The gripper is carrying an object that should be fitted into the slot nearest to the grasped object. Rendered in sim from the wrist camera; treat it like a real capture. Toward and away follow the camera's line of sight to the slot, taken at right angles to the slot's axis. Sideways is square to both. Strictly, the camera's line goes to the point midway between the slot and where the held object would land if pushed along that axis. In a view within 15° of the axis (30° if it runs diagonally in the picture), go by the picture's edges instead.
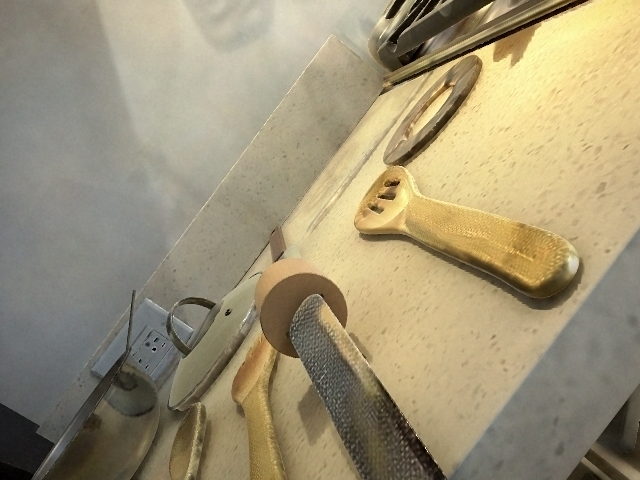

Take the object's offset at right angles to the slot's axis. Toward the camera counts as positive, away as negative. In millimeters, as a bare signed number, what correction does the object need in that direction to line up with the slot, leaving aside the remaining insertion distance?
-6
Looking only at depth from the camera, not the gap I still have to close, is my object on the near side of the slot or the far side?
It's on the near side.
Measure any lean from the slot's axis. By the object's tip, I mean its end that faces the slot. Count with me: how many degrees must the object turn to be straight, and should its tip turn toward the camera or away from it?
20 degrees, away from the camera.
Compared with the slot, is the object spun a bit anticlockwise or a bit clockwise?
anticlockwise
